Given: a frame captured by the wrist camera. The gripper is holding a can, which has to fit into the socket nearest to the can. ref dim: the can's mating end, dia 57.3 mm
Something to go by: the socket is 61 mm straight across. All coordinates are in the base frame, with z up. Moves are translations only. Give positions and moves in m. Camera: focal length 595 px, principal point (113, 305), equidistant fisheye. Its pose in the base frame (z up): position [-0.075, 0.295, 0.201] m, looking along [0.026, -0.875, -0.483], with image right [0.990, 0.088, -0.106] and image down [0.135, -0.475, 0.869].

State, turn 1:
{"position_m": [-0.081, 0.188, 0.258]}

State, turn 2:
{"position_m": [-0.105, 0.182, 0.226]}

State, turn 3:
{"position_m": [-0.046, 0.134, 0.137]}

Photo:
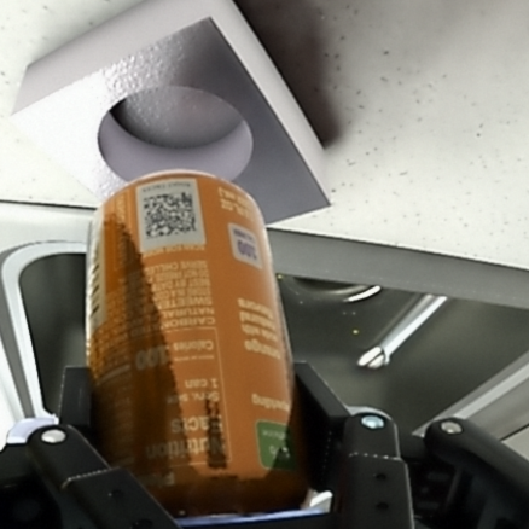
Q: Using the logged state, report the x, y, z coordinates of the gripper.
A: [-0.046, 0.134, 0.137]
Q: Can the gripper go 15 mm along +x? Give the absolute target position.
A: [-0.031, 0.134, 0.137]
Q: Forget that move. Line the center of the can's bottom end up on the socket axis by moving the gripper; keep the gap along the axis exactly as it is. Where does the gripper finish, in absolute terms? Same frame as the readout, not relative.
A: [-0.046, 0.122, 0.137]
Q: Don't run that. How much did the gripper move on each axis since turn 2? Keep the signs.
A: [0.059, -0.048, -0.089]
